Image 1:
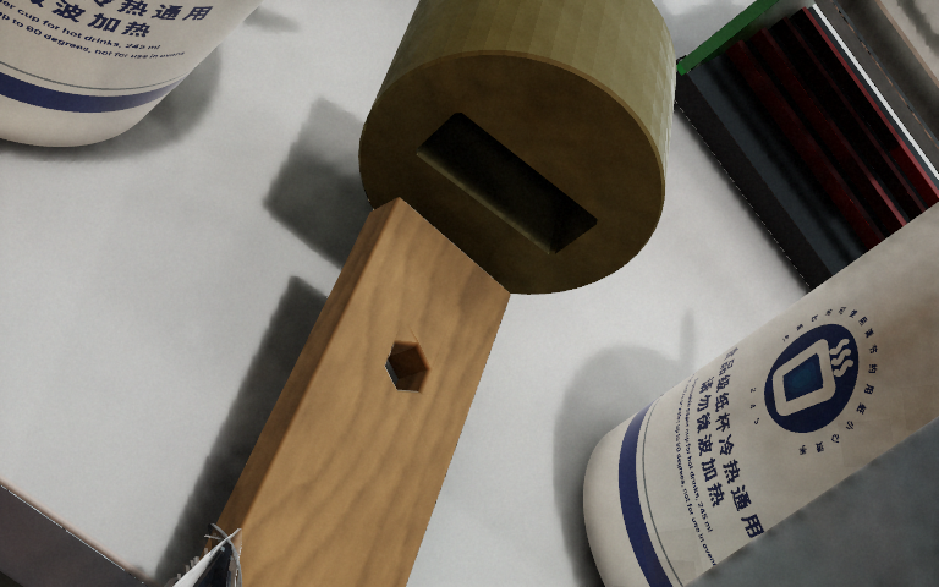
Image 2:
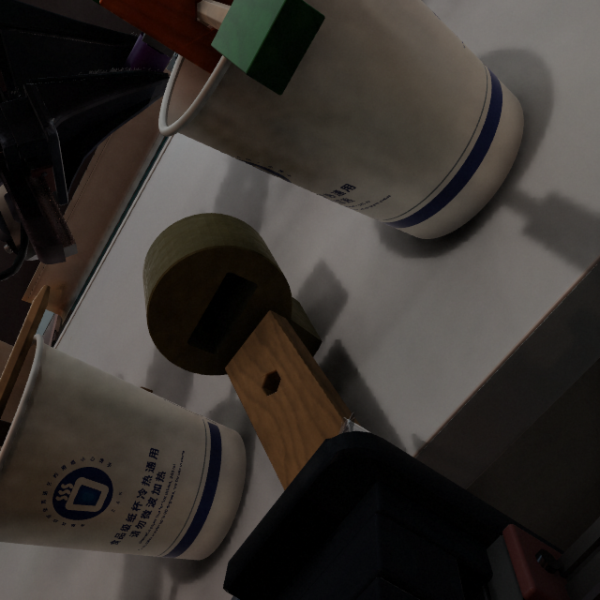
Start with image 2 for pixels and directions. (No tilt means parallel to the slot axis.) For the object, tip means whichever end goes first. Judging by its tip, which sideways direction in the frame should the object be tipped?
Right
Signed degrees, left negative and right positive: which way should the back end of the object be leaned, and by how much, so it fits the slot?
-6°
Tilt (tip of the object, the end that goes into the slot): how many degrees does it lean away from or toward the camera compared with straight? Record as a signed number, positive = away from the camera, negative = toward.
-7°
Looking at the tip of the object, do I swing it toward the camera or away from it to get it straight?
Away
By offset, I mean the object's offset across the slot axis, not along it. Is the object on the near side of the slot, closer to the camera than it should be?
No
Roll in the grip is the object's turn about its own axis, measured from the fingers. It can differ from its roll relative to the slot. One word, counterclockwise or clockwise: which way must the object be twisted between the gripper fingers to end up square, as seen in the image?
counterclockwise
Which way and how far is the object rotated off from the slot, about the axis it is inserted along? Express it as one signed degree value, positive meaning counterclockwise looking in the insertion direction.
-7°
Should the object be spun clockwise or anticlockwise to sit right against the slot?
anticlockwise
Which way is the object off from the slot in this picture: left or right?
right
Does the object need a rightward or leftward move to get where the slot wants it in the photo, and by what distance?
Leftward, 7.1 mm
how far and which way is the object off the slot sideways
7.1 mm right
